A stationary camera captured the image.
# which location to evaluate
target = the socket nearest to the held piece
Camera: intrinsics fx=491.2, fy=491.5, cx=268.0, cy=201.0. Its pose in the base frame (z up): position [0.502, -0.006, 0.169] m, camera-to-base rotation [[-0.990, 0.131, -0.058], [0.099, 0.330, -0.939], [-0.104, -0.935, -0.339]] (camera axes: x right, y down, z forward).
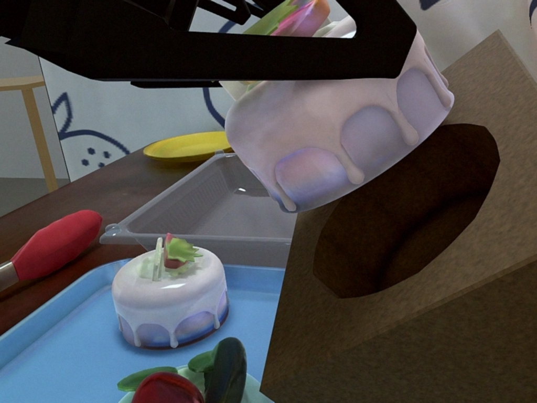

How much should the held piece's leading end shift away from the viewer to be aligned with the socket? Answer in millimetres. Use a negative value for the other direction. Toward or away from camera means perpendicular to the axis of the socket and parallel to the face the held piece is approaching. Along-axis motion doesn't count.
-17.7

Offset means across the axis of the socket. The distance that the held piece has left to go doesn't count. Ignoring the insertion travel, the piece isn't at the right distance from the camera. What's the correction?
Bring it closer to the camera.

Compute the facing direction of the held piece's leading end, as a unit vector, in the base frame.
[-0.49, 0.10, -0.87]

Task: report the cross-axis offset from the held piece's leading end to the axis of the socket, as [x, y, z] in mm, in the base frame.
[3.8, 17.6, -3.1]

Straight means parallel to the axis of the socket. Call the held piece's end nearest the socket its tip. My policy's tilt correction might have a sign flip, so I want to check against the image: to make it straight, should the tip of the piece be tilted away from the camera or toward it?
The tip should be tilted away from the camera.

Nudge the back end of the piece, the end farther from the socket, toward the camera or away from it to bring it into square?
Toward the camera

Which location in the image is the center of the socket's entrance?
[394, 205]

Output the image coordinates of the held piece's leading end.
[360, 150]

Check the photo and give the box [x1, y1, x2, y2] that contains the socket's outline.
[313, 123, 497, 298]

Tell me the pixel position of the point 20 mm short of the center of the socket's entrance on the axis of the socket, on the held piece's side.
[351, 162]

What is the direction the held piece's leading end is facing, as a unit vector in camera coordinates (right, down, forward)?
[0.58, 0.78, 0.23]

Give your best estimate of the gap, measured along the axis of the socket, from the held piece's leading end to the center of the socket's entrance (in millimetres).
14.0 mm

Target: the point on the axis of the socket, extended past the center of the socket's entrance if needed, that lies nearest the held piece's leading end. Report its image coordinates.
[364, 175]

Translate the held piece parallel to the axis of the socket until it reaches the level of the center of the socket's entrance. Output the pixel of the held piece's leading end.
[387, 178]

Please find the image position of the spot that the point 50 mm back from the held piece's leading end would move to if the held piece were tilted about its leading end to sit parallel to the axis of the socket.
[252, 40]
